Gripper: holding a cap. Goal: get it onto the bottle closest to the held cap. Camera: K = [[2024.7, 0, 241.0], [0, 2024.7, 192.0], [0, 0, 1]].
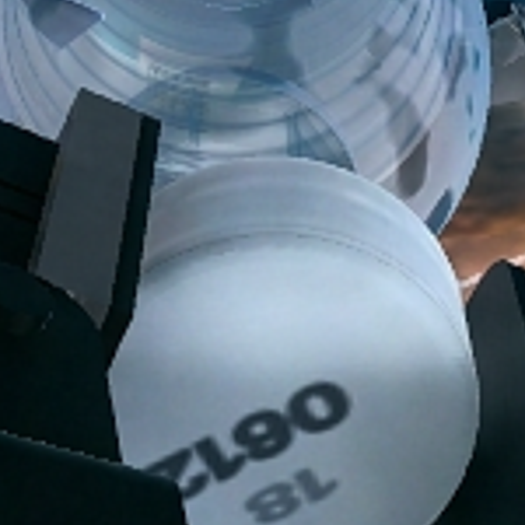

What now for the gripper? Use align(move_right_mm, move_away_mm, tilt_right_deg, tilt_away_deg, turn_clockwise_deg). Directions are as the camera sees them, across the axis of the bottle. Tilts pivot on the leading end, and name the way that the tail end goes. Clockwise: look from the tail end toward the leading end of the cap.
align(-4.2, 3.1, 0, 0, 0)
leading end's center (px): (271, 323)
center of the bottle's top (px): (221, 265)
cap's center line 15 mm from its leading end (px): (273, 418)
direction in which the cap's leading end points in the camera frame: [0.01, -0.41, 0.91]
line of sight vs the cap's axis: 27.9°
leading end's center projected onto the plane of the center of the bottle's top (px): (268, 234)
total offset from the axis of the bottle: 5.2 mm
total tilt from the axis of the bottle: 0.4°
